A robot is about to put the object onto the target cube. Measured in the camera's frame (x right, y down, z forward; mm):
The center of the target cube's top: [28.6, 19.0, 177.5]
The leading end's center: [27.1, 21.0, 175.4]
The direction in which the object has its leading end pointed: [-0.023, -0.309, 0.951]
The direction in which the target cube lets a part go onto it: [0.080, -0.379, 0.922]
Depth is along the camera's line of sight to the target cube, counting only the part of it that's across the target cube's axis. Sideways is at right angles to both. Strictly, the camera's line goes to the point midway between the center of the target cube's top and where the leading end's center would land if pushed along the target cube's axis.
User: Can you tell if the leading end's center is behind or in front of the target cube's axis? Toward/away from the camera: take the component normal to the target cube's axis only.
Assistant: behind

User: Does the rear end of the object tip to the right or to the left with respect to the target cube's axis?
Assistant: right

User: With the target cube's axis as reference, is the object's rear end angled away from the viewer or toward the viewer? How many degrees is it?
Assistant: toward, 3°

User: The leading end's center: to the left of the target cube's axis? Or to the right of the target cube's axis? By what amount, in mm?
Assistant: left, 1.4 mm
